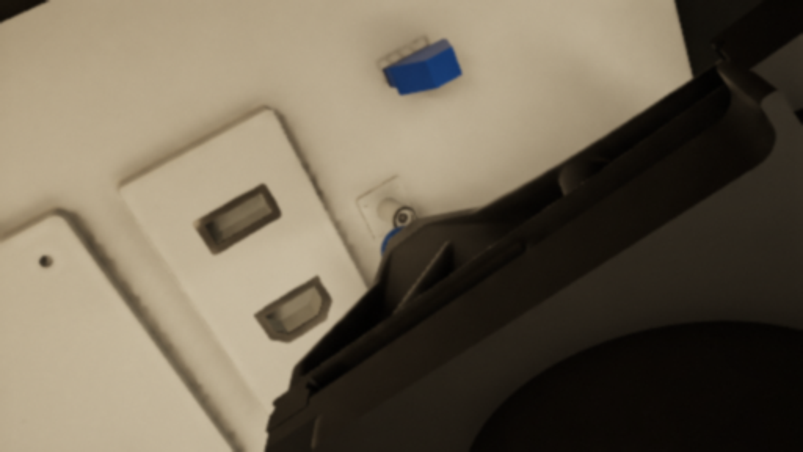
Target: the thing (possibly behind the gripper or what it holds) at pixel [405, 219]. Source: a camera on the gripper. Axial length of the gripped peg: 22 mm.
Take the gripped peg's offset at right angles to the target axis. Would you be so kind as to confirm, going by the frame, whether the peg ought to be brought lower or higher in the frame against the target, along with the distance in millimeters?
Higher, 5.2 mm
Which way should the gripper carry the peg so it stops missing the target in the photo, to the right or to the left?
It should carry it to the right.
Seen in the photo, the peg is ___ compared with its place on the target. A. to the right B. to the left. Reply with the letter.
B
